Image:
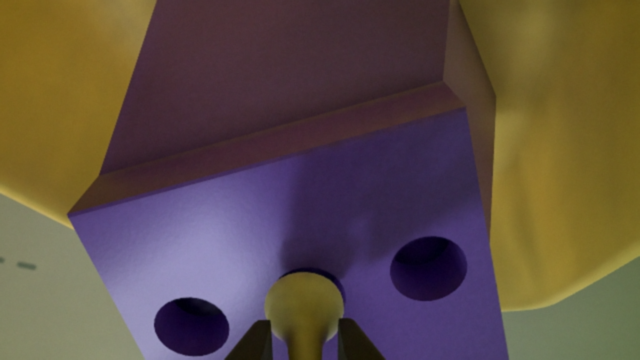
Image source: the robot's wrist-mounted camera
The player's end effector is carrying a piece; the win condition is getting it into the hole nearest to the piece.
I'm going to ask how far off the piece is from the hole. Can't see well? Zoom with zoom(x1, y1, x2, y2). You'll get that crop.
zoom(170, 120, 410, 360)
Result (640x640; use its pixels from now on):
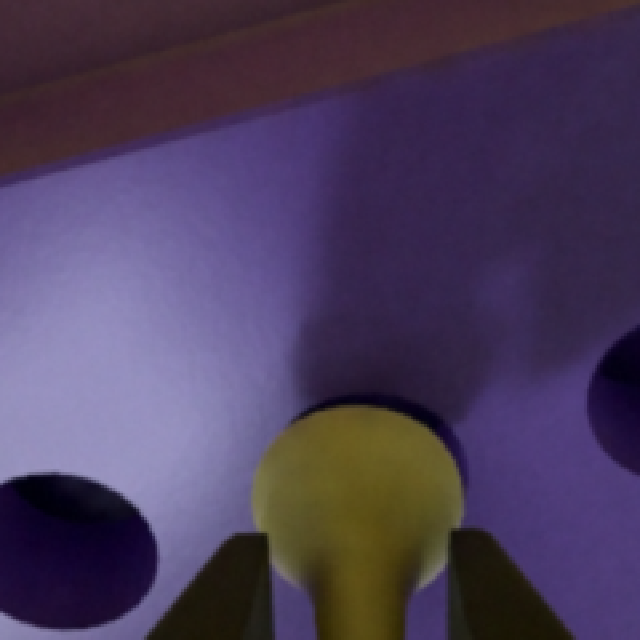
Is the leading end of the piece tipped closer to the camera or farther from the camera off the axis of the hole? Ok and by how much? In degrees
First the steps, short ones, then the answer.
Leading end at [357, 486]
10 mm back along its center line: [357, 573]
If it were straight, that would be at [357, 567]
The difference has a component of 6.0 px farther from the camera
At about 10.16 px/mm, that's 6.0 / 10.16 = 0.6 mm
Its rear end leans asin(0.6 / 10) = 3° that way, so its leading end points closer to the camera
Final answer: 3° closer
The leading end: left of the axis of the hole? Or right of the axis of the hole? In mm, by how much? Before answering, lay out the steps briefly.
Leading end at [357, 486], hole at [367, 478]
Gap along the axis ≈ 8.6 mm
Pushed straight in, it lands at [357, 426]
Its miss has a component of 10.2 px left
Scale that way ≈ 11.1 px/mm
Offset = 10.2 / 11.1 = 0.9 mm
Final answer: 0.9 mm left
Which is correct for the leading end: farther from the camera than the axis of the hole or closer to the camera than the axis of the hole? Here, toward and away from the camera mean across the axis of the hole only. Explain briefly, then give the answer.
Leading end at [357, 486], hole at [367, 478]
Gap along the axis ≈ 8.6 mm
Pushed straight in, it lands at [357, 426]
Its miss has a component of 51.5 px closer to the camera
Scale that way ≈ 9.14 px/mm
Offset = 51.5 / 9.14 = 5.6 mm
Final answer: closer
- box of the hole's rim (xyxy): [266, 393, 468, 557]
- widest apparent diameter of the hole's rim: 202 px
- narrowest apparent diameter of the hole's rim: 164 px
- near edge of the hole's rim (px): [367, 392]
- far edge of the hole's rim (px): [368, 558]
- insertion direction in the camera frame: [-0.03, -0.42, 0.91]
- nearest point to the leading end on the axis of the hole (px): [368, 540]
